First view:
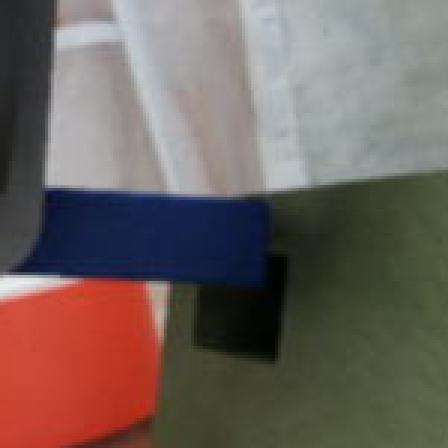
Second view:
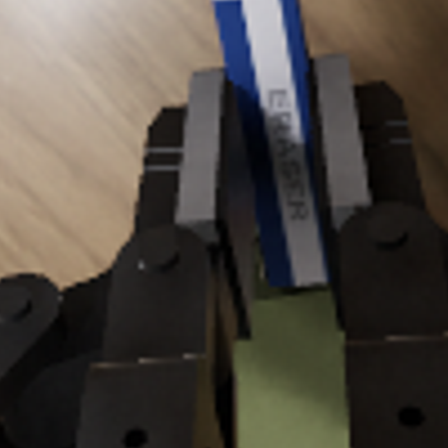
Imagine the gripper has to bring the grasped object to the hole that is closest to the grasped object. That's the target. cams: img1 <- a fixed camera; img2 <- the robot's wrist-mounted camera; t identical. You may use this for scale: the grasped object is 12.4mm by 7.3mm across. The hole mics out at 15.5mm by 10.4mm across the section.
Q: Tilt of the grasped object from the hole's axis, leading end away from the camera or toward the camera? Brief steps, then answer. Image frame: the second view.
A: If it were straight, the grasped object would be seen about 41° from end-on
It's seen about 46° from end-on
Its rear end leans 46 - 41 = 5° away from the camera, so its leading end points toward the camera
=> toward
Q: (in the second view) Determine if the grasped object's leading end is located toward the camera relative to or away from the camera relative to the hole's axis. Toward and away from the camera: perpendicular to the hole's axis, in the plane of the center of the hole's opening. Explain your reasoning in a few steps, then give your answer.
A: The second view: leading end at [305, 270], hole at [301, 249]
The first view: leading end at [234, 238], hole at [236, 298]
Let g be the gap along the axis, d the offset away from the second view's camera, and s the offset to the right in the second view
s ≈ -0.1 mm
In the second view it looks -3.4 mm out along the axis: 0.66 g + 0.75 d = -3.4
In the first view it looks 0.8 mm out along the axis: 0.88 g - 0.01 d + 0.47 s = 0.8
Solving: g = 0.9 mm, d = -5.3 mm
=> toward
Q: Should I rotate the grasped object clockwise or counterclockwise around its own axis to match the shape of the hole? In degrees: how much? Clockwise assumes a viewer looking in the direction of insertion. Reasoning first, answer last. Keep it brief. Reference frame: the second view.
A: Across its leading end, its midline runs from [269, 273] to [341, 267]
Matched to the hole, that would run from [269, 275] to [341, 264]
So it's rolled about 5° clockwise
=> counterclockwise, 5 degrees
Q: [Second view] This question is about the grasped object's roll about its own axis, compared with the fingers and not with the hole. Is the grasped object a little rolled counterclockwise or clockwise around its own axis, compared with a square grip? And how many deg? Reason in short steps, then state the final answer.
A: Across its leading end, its midline runs from [269, 273] to [341, 267]
Square in the fingers, that would run from [269, 273] to [341, 266]
So it's rolled about 1° clockwise
=> clockwise, 1 degree
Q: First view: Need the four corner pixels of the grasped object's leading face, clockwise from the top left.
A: [206, 197], [273, 201], [267, 287], [201, 271]
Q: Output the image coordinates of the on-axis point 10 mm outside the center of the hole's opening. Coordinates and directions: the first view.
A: [132, 283]
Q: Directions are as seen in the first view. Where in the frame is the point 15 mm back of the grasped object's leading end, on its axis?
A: [76, 230]
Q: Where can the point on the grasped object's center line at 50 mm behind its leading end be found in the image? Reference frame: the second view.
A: [261, 26]
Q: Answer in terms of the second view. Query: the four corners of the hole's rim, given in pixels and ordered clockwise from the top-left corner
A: [255, 234], [341, 220], [350, 265], [261, 279]
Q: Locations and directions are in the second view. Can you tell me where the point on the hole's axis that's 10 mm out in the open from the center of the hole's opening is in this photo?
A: [294, 210]
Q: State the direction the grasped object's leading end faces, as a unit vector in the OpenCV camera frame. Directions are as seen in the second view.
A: [0.18, 0.86, 0.47]
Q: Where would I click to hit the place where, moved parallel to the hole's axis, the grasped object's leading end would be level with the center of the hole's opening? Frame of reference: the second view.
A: [305, 273]
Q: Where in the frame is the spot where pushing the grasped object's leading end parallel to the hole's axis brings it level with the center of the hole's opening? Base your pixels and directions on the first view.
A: [243, 240]
